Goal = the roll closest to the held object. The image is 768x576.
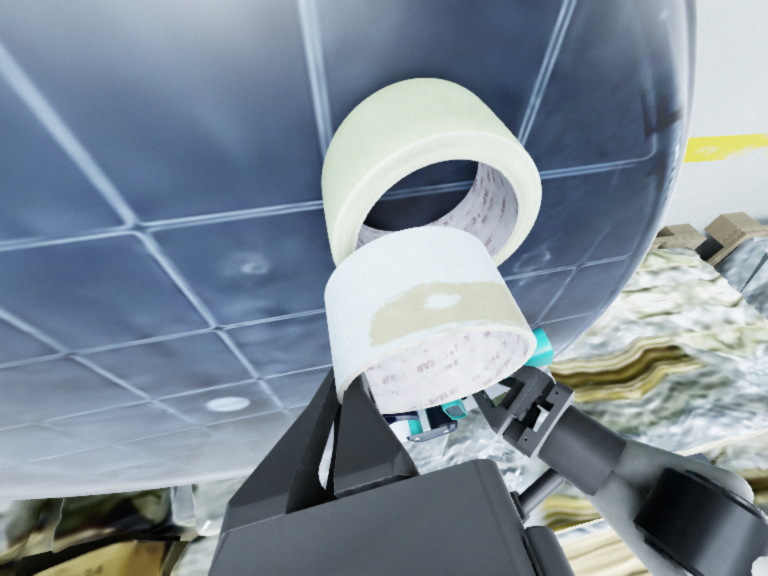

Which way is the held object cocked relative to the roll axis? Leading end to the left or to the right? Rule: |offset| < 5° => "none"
none
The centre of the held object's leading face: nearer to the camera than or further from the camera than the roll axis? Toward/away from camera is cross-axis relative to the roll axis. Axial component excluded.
further
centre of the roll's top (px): (437, 238)
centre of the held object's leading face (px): (408, 288)
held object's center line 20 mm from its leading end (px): (419, 321)
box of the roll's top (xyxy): [332, 132, 542, 301]
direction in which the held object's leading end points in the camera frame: [-0.21, -0.79, 0.58]
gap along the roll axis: 5.1 mm
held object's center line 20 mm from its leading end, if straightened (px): (418, 321)
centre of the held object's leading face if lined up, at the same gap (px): (441, 246)
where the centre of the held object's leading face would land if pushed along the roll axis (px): (405, 281)
